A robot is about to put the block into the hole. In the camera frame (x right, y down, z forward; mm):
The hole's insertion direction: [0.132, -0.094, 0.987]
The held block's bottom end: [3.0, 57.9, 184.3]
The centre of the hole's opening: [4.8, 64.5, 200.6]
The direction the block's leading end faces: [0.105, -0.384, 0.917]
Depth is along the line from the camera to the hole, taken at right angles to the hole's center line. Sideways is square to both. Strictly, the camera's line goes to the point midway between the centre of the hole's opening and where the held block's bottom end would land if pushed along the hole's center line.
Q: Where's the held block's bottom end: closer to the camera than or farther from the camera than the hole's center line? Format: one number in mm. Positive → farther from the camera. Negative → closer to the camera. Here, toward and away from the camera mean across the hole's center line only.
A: -7.9

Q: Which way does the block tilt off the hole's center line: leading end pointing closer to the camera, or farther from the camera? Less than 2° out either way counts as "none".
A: Closer

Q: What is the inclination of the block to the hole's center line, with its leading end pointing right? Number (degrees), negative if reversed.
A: -5.5
